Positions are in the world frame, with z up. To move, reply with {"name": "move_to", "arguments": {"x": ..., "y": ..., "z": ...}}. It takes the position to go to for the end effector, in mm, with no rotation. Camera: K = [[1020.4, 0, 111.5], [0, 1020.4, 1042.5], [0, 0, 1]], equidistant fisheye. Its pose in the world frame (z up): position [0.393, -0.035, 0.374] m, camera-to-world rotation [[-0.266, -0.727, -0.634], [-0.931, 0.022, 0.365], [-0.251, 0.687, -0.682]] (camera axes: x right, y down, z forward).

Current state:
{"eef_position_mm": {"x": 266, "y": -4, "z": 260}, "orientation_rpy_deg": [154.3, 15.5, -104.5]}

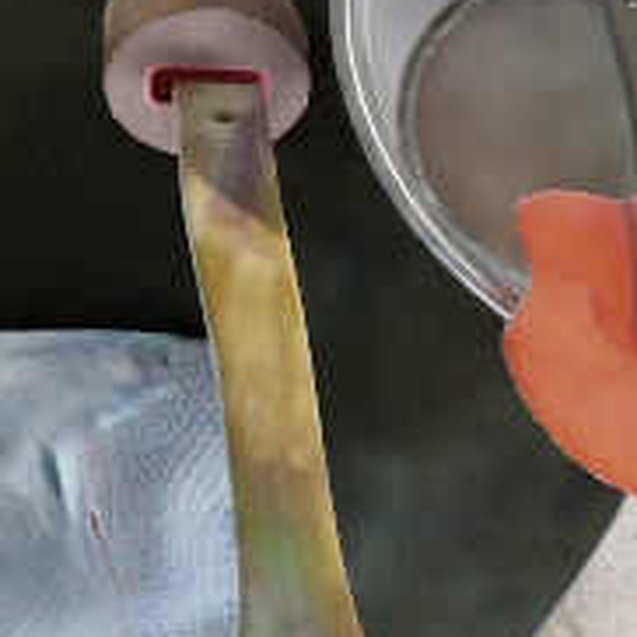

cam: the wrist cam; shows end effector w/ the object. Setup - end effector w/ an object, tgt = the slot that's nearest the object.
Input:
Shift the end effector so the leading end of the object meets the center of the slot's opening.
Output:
{"name": "move_to", "arguments": {"x": 268, "y": -1, "z": 259}}
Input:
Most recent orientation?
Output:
[154.3, 15.5, -104.5]
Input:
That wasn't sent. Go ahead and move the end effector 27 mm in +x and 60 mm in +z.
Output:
{"name": "move_to", "arguments": {"x": 293, "y": -4, "z": 320}}
